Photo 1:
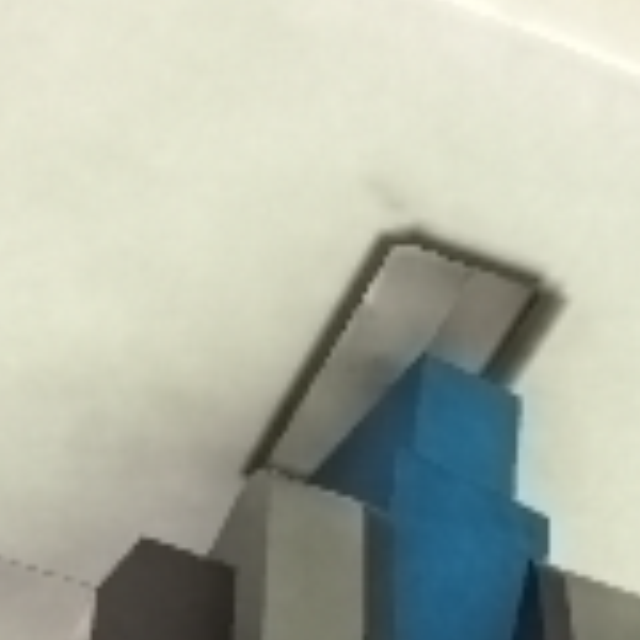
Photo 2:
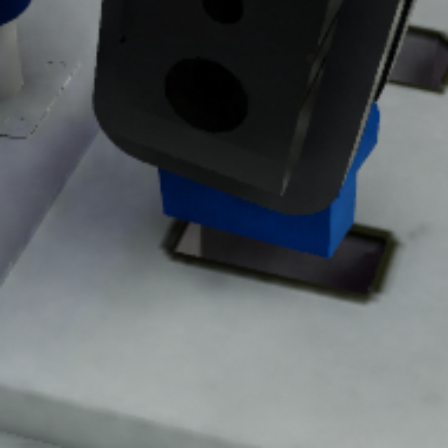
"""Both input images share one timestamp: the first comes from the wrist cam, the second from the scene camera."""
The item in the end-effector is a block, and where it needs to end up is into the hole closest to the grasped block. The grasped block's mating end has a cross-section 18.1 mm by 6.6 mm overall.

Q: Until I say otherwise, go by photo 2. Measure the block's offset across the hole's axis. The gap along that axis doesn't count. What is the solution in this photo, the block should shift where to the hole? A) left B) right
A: B

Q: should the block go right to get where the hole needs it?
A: yes

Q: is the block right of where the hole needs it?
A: no

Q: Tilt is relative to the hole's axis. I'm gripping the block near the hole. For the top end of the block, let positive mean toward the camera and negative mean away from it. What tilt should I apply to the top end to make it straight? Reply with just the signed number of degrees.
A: 2.2

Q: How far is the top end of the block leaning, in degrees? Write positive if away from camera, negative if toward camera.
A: +2.2°

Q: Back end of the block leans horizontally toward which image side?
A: Left

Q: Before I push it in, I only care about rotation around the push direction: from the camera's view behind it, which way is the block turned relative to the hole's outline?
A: Clockwise

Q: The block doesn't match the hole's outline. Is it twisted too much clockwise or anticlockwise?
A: clockwise

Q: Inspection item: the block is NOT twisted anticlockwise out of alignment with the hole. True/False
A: True
